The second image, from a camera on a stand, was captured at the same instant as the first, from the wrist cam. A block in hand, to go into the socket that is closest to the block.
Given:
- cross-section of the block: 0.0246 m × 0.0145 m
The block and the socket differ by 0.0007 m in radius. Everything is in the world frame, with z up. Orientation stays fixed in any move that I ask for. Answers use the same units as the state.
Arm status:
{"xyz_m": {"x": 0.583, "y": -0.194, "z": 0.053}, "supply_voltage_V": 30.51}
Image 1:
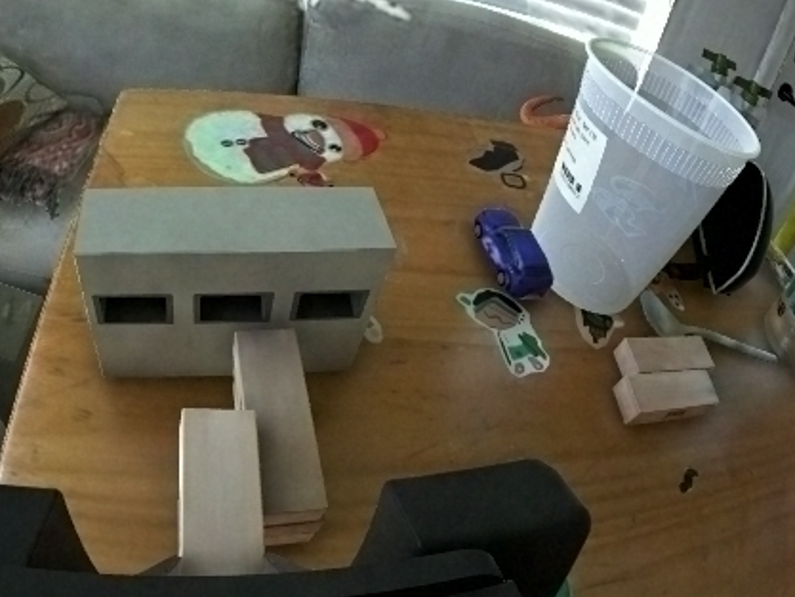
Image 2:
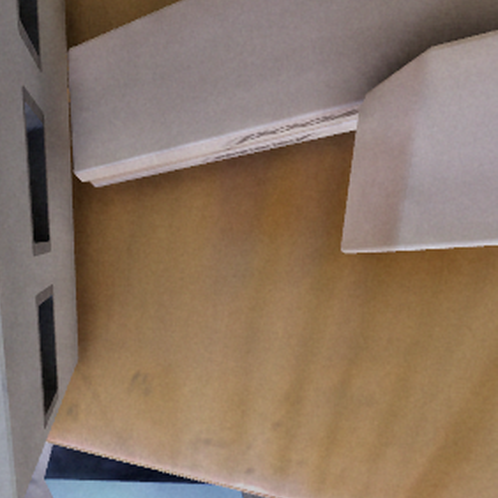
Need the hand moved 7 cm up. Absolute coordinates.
{"x": 0.583, "y": -0.194, "z": 0.123}
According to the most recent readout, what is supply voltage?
30.51 V
